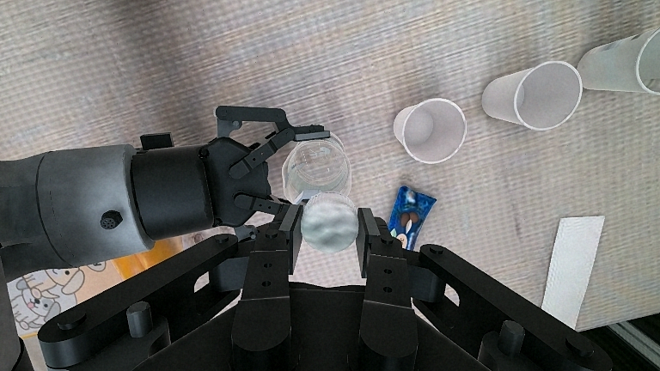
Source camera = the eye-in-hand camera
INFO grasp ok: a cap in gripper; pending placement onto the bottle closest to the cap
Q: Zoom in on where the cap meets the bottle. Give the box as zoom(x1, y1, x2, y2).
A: zoom(260, 130, 400, 270)
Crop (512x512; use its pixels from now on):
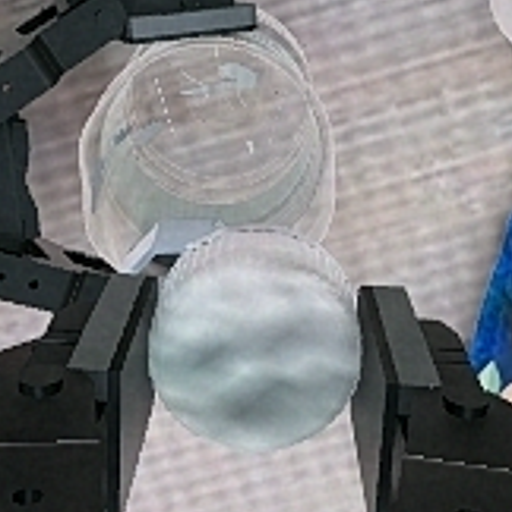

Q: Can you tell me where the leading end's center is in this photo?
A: (256, 315)

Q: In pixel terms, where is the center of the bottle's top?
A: (188, 312)

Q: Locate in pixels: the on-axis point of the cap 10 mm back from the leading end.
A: (255, 341)

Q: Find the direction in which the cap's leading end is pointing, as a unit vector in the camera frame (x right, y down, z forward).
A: [0.02, -0.29, 0.96]

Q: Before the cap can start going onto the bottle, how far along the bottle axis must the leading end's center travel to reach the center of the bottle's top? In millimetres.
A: 6 mm

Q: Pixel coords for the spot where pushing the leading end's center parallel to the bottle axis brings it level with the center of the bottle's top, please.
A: (256, 302)

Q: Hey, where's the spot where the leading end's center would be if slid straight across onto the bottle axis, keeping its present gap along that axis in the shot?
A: (186, 326)

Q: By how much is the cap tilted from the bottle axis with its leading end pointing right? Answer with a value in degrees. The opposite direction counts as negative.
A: 1

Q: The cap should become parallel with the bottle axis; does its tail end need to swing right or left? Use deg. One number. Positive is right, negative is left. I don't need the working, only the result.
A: 1

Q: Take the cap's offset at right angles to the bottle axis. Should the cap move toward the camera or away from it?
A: away

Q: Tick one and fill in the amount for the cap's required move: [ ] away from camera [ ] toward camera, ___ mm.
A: Away from camera, 3 mm

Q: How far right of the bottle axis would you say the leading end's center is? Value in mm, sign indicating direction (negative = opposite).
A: 11
